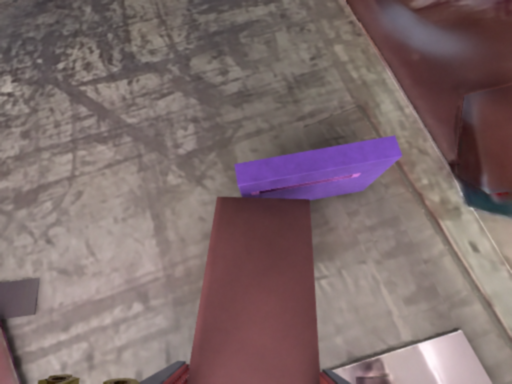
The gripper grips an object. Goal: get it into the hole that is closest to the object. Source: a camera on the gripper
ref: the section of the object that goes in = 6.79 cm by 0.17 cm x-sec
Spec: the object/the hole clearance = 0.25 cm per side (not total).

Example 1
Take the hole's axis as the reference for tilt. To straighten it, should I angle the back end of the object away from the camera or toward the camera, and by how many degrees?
Away from the camera, 17 degrees

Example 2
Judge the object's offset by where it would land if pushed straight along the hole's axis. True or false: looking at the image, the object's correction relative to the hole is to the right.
True

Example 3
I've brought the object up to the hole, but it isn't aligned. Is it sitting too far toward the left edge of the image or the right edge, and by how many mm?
The left edge, 33 mm

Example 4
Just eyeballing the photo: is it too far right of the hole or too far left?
It's too far left.

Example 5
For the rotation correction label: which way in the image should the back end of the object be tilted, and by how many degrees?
Right, 10°

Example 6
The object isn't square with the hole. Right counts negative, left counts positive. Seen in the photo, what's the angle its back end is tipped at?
10°

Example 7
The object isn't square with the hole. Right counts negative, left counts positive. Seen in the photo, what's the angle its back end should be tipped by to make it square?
-10°

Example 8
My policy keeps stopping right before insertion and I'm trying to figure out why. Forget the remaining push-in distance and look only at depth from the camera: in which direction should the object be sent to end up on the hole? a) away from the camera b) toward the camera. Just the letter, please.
a

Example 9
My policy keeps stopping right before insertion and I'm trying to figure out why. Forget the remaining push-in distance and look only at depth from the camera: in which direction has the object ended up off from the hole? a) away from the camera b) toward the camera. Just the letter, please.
b

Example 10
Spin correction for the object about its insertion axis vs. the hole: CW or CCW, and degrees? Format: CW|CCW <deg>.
CCW 3
